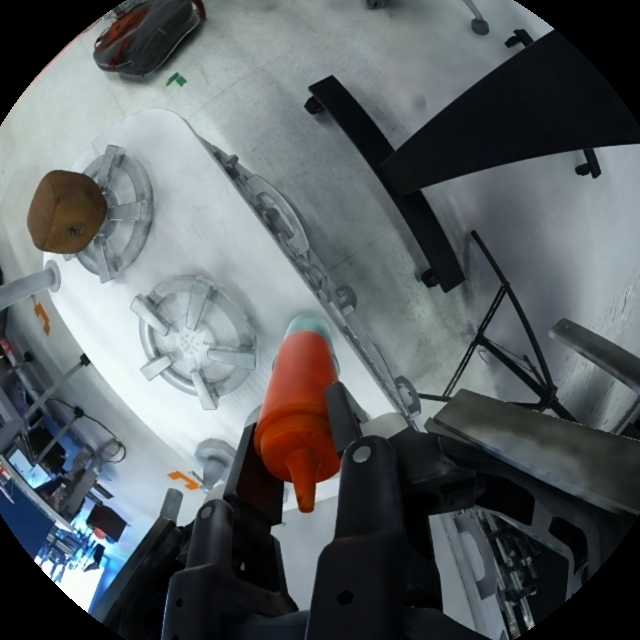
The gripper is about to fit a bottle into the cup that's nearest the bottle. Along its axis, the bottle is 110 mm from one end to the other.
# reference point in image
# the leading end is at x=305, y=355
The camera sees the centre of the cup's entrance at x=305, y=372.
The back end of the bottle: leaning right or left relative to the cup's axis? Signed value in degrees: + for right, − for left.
1.5
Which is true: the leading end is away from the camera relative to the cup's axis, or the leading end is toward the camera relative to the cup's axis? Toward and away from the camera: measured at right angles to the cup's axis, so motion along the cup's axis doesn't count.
Toward
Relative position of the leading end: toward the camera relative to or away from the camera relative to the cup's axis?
Toward
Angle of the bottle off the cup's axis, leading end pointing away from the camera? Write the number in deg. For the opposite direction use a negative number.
6.1
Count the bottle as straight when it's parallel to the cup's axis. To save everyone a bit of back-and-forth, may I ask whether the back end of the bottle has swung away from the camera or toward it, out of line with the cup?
Toward
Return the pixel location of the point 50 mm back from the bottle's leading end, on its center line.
x=304, y=396
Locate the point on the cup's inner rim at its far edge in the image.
x=303, y=398
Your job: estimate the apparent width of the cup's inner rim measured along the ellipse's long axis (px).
65 px
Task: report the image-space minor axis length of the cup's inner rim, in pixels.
54 px
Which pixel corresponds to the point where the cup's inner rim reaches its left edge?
x=273, y=369
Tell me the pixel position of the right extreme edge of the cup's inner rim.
x=338, y=375
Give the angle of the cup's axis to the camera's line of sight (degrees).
32.4°
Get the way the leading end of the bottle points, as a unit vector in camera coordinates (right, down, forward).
[-0.05, -0.25, 0.97]
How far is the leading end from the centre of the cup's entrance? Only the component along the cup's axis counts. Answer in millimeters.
6.1 mm
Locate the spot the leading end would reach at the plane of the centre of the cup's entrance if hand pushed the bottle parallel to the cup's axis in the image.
x=305, y=351
